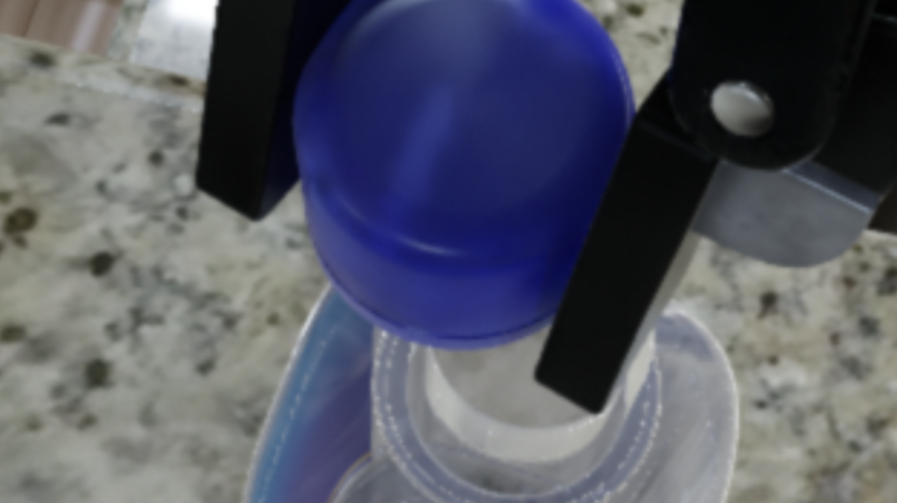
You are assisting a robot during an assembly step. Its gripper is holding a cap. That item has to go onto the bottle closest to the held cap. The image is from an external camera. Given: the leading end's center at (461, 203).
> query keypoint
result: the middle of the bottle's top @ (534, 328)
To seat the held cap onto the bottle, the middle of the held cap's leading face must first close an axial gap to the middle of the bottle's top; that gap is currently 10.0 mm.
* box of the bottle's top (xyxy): [412, 217, 654, 444]
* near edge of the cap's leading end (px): (431, 348)
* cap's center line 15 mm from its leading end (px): (464, 141)
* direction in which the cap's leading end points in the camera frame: [-0.05, 0.30, 0.95]
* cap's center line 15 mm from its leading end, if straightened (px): (470, 134)
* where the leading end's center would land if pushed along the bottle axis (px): (456, 243)
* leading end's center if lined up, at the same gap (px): (544, 292)
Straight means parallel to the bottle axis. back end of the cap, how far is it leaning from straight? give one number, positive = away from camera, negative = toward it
-3.3°
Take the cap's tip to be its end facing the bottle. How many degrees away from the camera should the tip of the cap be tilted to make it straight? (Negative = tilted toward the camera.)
-3.3°
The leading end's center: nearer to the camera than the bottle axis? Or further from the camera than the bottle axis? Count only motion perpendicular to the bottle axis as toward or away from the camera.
further
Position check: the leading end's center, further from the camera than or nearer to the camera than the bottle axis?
further
